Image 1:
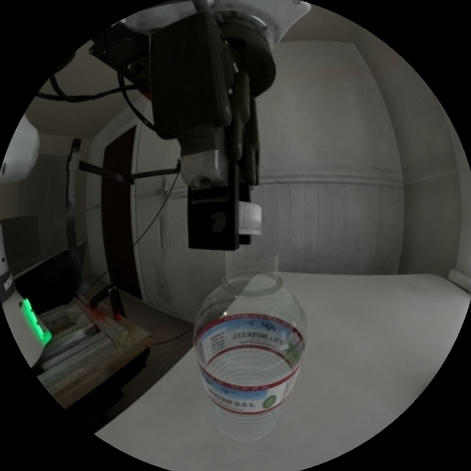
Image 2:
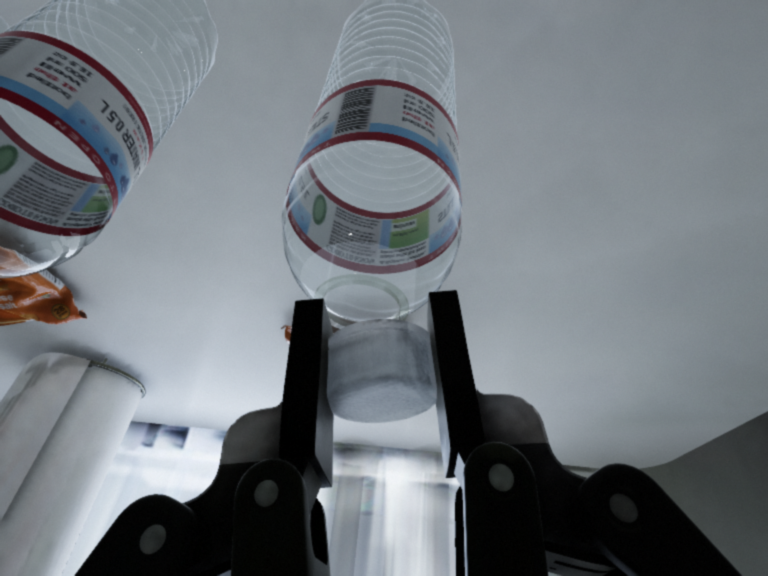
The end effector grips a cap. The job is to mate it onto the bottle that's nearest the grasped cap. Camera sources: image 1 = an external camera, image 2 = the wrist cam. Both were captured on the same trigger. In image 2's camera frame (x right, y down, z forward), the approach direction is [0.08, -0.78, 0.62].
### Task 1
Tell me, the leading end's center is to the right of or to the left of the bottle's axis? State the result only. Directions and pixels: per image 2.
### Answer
right
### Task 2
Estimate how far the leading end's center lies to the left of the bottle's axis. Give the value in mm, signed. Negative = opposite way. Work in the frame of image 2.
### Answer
-6.4
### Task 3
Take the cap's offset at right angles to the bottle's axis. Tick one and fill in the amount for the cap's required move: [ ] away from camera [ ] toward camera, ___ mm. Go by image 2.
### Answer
Away from camera, 12.1 mm
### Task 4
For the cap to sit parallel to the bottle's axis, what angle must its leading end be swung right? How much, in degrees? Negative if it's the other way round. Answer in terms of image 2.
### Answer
8
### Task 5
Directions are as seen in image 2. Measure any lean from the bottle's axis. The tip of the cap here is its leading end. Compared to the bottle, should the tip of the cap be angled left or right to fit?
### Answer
Right.
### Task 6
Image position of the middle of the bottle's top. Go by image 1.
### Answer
(252, 279)
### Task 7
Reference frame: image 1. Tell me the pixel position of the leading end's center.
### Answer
(233, 234)
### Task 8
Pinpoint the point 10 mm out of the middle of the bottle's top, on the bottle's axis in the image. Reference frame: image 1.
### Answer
(252, 259)
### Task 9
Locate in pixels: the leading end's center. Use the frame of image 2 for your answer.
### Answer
(378, 350)
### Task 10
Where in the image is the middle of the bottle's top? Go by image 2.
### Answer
(360, 308)
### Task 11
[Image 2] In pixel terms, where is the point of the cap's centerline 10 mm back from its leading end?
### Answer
(381, 385)
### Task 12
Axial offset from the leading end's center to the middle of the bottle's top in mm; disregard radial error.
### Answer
20.8 mm
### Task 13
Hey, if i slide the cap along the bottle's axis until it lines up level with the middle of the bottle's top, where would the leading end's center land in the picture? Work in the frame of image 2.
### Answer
(385, 287)
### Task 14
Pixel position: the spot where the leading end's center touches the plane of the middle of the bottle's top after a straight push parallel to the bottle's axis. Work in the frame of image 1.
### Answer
(234, 272)
